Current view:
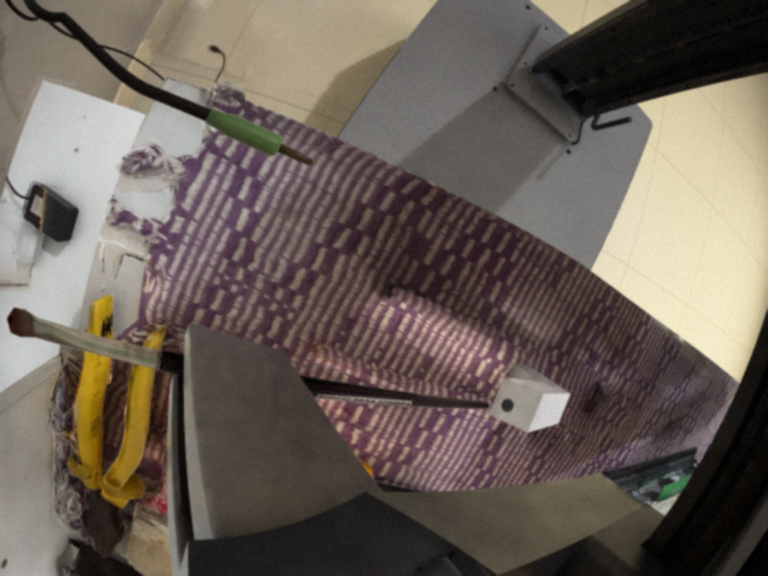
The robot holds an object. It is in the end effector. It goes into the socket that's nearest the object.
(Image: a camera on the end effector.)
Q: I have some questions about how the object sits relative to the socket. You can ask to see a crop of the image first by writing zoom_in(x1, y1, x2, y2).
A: zoom_in(450, 350, 550, 450)
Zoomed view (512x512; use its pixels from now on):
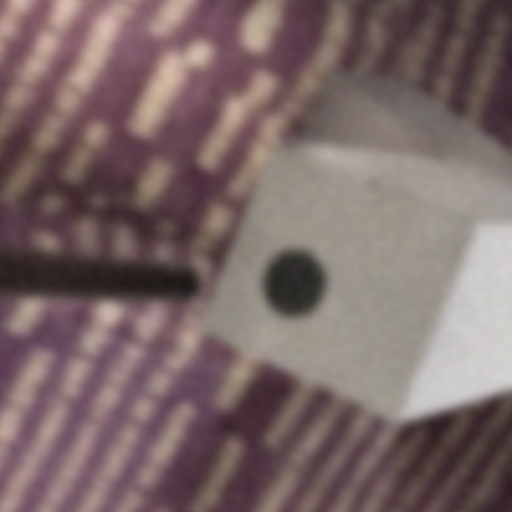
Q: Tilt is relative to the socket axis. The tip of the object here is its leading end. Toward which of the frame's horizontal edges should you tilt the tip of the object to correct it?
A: Toward the top edge
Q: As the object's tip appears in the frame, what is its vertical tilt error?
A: Tip tilted down
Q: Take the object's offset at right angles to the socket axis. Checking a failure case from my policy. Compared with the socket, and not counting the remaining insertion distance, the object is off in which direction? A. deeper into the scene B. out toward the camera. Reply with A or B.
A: A
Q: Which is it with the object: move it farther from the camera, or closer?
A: Move it closer to the camera, 9.4 mm.
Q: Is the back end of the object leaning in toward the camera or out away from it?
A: away
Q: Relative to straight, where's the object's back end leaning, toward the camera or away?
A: It's leaning away from the camera.
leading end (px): [191, 283]
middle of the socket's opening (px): [294, 283]
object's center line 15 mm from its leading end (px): [101, 278]
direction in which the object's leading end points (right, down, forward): [0.71, 0.27, 0.65]
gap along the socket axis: 1.1 mm
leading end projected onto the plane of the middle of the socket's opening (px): [196, 283]
